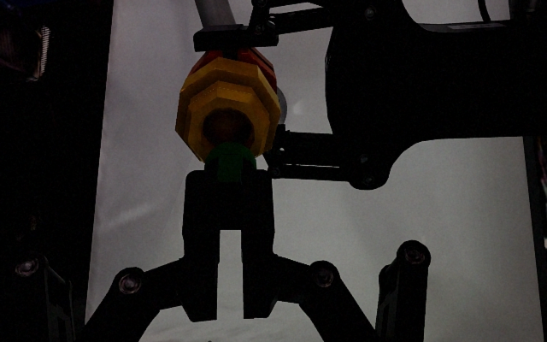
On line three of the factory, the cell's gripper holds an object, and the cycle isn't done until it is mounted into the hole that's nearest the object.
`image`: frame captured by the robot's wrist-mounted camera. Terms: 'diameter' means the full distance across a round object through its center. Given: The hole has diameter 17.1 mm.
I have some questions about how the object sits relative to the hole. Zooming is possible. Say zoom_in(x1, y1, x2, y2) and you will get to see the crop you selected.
zoom_in(150, 80, 300, 230)
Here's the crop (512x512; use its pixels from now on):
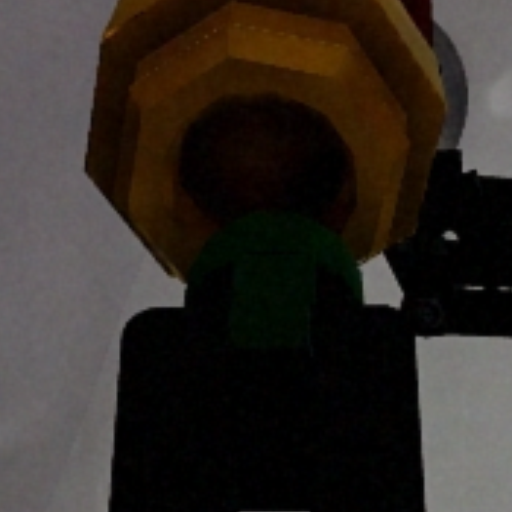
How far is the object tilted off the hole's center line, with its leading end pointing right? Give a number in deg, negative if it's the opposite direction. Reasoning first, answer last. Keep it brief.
Leading end at (276, 279)
20 mm back along its center line: (272, 387)
If it were straight, that would be at (268, 388)
The difference has a component of 4.1 px right
At about 12.13 px/mm, that's 4.1 / 12.13 = 0.3 mm
Its tail end leans asin(0.3 / 20) = 1° that way, so its leading end points left
So: -1
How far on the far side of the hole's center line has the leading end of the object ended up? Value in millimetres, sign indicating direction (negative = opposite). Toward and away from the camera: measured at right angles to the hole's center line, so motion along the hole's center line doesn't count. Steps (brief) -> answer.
Leading end at (276, 279), hole at (260, 184)
Gap along the axis ≈ 7.7 mm
Pushed straight in, it lands at (278, 244)
Its miss has a component of 58.2 px to the far side
Scale that way ≈ 9.23 px/mm
Offset = 58.2 / 9.23 = 6.3 mm
So: 6.3
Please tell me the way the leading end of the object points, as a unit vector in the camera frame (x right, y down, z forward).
[-0.08, -0.46, 0.88]
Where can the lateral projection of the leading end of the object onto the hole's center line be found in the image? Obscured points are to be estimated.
(256, 217)
